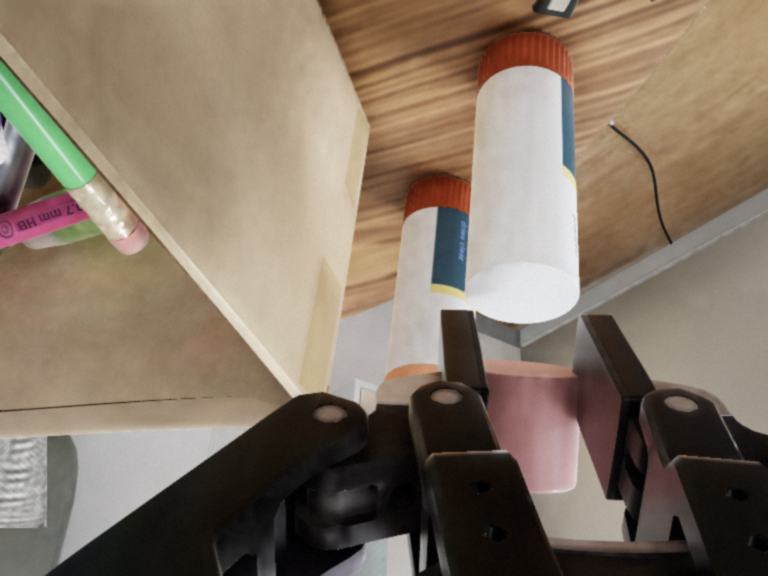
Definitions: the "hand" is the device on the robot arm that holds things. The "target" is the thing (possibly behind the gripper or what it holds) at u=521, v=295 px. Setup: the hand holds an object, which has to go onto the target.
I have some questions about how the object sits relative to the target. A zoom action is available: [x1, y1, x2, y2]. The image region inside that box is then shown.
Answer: [300, 180, 630, 510]
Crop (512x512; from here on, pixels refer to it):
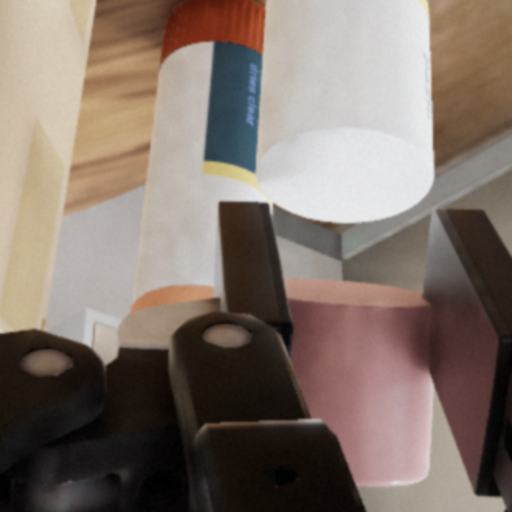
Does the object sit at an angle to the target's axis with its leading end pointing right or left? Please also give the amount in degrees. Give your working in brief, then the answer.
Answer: Leading end at (339, 291)
10 mm back along its center line: (335, 361)
If it were straight, that would be at (338, 355)
The difference has a component of 3.6 px left
At about 7.25 px/mm, that's 3.6 / 7.25 = 0.5 mm
Its rear end leans asin(0.5 / 10) = 3° that way, so its leading end points right
So: right, 3 degrees
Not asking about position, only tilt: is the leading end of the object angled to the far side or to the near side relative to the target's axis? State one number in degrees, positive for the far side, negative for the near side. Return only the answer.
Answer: -35
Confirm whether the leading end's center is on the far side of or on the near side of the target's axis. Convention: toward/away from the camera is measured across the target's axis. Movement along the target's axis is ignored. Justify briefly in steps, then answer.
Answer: Leading end at (339, 291), target at (343, 178)
Gap along the axis ≈ 20.9 mm
Pushed straight on, it lands at (341, 168)
Its miss has a component of 10.0 px to the near side
Scale that way ≈ 3.59 px/mm
Offset = 10.0 / 3.59 = 2.8 mm
So: near side
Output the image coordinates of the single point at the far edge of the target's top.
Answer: (342, 223)
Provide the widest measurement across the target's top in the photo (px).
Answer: 177 px
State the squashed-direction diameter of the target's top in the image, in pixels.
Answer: 96 px
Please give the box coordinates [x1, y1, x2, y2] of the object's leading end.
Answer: [242, 277, 439, 307]
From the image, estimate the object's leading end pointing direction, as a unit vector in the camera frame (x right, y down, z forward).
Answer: [0.06, -1.00, -0.04]
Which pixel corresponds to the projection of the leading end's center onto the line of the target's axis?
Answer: (341, 300)
